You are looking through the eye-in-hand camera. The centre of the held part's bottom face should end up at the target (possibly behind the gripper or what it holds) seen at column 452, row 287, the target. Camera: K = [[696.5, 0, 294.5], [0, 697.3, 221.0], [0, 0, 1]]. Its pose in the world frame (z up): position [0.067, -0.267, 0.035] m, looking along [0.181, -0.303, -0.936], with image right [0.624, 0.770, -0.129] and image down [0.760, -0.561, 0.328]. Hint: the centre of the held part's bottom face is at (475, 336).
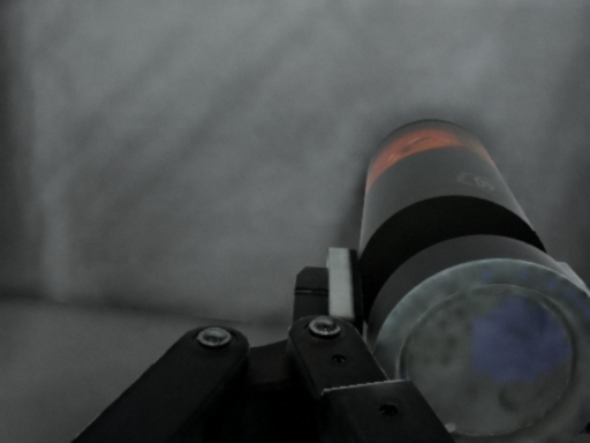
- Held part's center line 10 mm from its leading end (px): (487, 364)
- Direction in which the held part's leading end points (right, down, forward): [0.03, -0.31, 0.95]
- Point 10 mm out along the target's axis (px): (456, 308)
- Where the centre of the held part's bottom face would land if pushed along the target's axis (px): (465, 296)
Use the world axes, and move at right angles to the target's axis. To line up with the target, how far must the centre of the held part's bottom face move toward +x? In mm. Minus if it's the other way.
-3.4
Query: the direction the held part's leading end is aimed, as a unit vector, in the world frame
[-0.05, -0.09, -0.99]
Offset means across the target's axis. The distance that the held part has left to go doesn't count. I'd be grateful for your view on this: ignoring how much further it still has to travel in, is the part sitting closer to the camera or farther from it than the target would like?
farther
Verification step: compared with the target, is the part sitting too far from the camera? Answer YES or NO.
YES
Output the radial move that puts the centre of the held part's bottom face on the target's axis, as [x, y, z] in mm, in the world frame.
[-3.4, -1.0, 0.0]
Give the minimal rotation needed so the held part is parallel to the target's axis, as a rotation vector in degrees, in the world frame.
[5, -3, 0]
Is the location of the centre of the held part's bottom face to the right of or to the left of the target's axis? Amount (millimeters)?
Right, 2.3 mm
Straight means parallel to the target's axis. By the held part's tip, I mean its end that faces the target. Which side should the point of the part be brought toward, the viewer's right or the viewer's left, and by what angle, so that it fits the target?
The viewer's right, 6°
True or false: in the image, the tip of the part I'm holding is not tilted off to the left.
False
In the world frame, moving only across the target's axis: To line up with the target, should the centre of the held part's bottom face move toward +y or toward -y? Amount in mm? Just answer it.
-y, 1.0 mm
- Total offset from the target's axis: 3.5 mm
